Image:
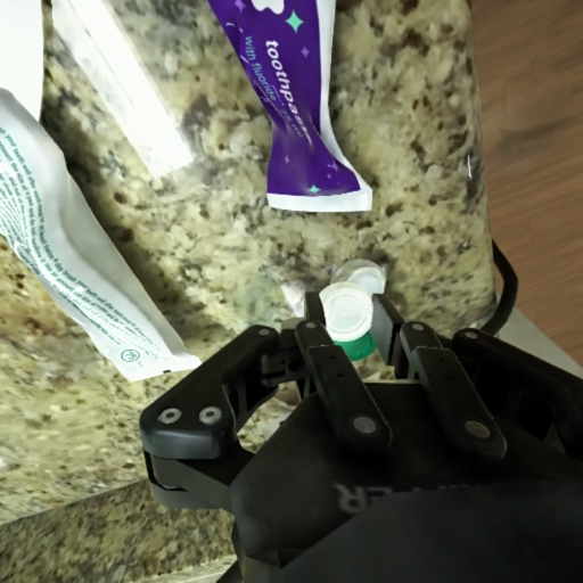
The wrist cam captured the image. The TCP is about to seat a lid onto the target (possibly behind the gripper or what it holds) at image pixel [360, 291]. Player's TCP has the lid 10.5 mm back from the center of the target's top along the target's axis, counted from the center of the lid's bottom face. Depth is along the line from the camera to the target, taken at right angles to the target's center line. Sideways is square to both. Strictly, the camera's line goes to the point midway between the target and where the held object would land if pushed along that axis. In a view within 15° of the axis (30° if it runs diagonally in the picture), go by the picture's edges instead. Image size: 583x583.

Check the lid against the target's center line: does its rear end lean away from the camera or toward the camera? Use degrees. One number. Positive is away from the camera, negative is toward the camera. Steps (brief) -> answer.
If it were straight, the lid would be seen about 38° from end-on
It's seen about 26° from end-on
Its rear end leans 38 - 26 = 12° toward the camera, so its leading end points away from the camera
Final answer: -12
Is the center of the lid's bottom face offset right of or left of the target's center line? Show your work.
Leading end at [342, 309], target at [360, 291]
Gap along the axis ≈ 10.5 mm
Pushed straight on, it lands at [339, 298]
Its miss has a component of 22.9 px left
Scale that way ≈ 1.78 px/mm
Offset = 22.9 / 1.78 = 12.9 mm
Final answer: Left
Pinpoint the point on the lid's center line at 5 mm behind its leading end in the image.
[344, 313]
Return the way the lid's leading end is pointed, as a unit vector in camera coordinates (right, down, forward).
[0.00, -0.36, 0.93]
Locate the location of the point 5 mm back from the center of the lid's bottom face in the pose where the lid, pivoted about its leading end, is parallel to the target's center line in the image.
[344, 315]
